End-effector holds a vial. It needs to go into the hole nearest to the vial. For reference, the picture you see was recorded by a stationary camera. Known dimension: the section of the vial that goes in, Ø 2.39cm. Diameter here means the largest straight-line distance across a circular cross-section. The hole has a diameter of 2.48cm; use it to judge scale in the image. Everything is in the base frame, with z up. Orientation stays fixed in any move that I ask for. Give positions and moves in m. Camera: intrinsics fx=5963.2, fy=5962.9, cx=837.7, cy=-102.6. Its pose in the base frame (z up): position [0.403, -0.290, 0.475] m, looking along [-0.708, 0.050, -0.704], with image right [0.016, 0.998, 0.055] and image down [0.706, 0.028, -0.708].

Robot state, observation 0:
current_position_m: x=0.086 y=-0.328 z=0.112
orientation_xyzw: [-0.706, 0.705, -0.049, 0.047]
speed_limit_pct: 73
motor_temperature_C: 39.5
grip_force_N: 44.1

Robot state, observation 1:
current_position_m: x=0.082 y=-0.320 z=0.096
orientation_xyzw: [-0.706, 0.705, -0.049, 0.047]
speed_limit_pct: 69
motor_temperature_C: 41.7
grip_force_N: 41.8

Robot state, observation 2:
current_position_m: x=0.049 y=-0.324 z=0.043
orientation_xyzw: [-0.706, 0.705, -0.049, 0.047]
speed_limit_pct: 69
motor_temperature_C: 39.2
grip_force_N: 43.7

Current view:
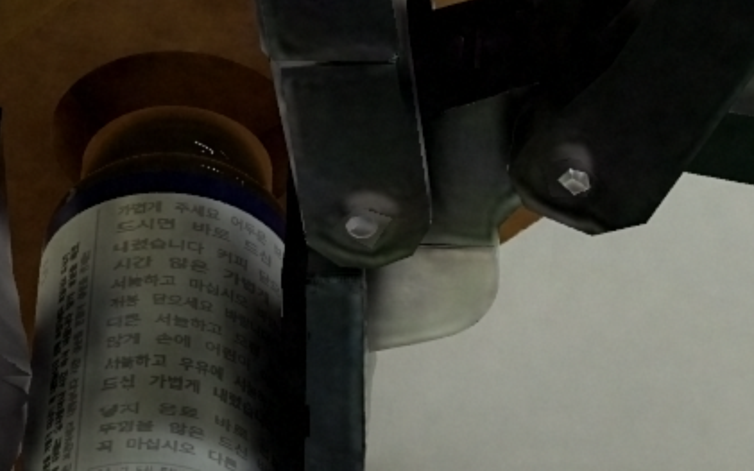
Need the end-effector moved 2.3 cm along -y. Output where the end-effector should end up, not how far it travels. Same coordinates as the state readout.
x=0.049 y=-0.347 z=0.043
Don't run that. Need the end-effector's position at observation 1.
x=0.082 y=-0.320 z=0.096
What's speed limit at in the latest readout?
69%
